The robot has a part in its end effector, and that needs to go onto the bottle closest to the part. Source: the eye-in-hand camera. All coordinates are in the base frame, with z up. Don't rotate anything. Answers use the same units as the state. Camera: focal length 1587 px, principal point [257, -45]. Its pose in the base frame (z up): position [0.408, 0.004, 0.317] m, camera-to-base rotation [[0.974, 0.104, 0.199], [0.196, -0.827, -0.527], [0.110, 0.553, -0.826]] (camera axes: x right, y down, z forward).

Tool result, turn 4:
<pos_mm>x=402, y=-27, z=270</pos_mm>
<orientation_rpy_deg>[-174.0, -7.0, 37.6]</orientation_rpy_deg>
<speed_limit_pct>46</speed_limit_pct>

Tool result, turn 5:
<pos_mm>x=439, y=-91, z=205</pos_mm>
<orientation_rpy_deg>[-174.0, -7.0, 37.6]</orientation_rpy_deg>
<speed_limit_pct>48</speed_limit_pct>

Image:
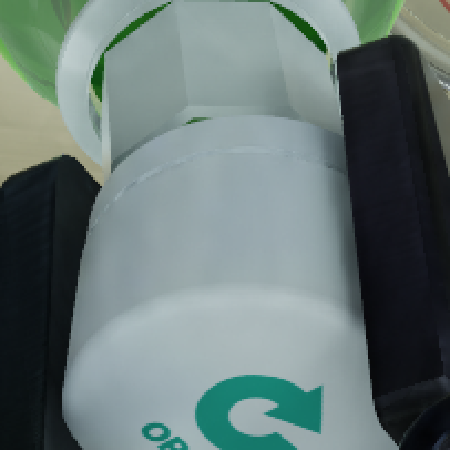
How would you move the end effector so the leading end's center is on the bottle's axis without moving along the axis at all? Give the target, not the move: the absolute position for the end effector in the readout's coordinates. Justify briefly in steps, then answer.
Now at x=439, y=-91, z=205
Move by x=-1, y=-3, z=0
x: 439 - 1 = 438
y: -91 - 3 = -94
z: 205 + 0 = 205
Final answer: x=438, y=-94, z=205
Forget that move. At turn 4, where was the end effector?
x=402, y=-27, z=270
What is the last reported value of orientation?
[-174.0, -7.0, 37.6]
